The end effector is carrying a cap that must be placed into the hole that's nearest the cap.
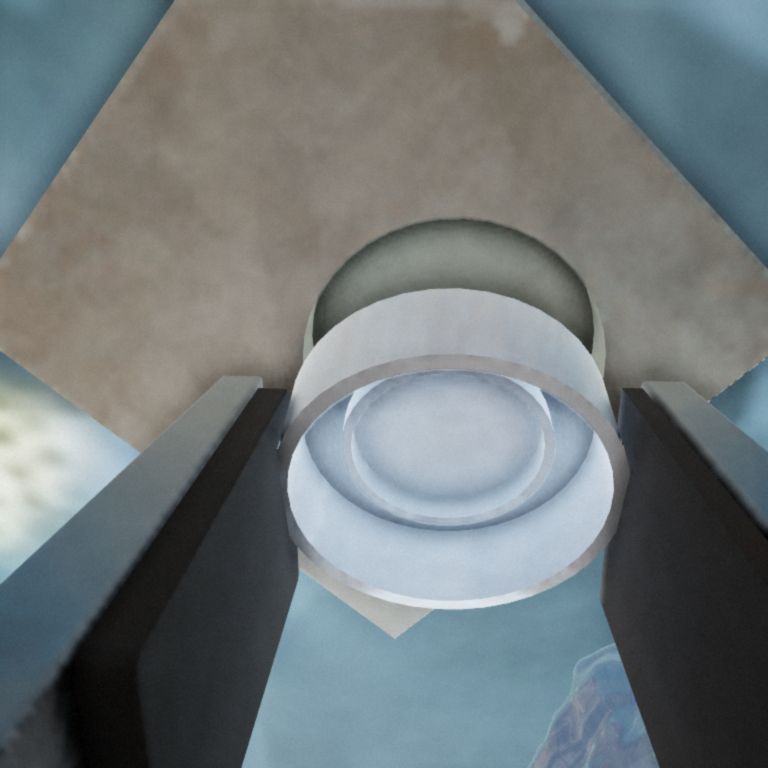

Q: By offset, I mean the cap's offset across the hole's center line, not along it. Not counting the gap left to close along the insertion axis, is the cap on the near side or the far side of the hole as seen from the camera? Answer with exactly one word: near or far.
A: far
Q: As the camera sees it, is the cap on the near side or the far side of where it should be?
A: the far side
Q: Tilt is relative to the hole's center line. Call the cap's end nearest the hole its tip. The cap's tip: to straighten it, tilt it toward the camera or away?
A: Away, by 10°.
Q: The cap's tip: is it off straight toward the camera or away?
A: Toward, by 10°.
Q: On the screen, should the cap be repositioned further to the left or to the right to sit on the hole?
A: It should be repositioned further to the right.
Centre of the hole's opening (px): [451, 367]
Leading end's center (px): [446, 420]
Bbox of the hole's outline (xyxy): [302, 217, 604, 491]
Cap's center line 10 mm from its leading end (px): [447, 485]
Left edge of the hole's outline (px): [303, 370]
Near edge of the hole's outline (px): [448, 217]
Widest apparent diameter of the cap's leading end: 314 px
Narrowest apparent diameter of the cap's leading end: 243 px
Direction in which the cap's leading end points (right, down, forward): [0.06, -0.60, 0.80]
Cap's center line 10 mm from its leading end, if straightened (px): [447, 470]
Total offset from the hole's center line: 2.5 mm
